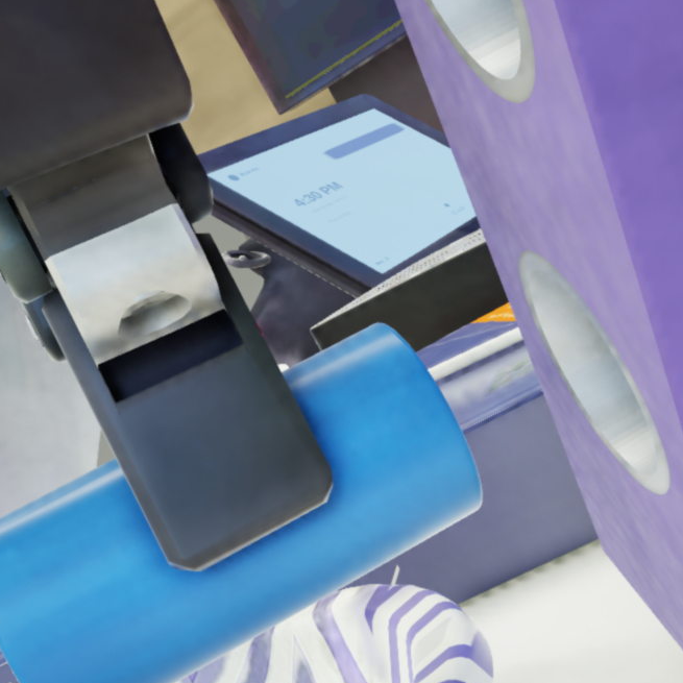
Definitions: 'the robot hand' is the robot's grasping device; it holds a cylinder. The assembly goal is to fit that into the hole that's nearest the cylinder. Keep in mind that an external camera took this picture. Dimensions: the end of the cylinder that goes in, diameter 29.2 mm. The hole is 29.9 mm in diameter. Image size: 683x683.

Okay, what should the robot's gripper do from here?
Swing the cylinder's rear end 7° further from the camera, pivoting on its leading end. Shift the cylinder 6 mm toward the bottom of the picture and 16 mm nearer to the camera. Then guide it straight in.
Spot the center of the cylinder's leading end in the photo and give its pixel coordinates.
(428, 414)
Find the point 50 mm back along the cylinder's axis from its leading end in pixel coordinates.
(91, 601)
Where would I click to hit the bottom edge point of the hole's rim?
(650, 476)
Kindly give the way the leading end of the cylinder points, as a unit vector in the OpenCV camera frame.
[0.85, -0.45, 0.26]
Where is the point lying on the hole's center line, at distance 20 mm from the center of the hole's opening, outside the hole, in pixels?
(454, 451)
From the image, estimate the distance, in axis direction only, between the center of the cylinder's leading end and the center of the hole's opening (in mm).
19 mm
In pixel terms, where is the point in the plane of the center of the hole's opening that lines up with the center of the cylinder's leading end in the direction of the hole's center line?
(546, 348)
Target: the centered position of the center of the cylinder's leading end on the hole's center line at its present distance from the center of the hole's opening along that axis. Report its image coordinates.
(461, 446)
